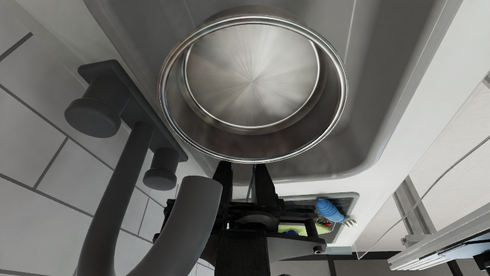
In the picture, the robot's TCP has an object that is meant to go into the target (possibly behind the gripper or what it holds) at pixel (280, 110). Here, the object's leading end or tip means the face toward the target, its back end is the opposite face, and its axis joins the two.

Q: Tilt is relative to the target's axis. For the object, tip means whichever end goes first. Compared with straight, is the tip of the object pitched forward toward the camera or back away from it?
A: The tip is pitched back away from the camera.

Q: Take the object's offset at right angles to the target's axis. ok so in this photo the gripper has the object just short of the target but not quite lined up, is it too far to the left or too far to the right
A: too far to the left

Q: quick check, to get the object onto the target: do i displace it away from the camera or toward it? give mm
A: away from the camera, 31.0 mm

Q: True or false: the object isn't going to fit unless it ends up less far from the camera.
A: False
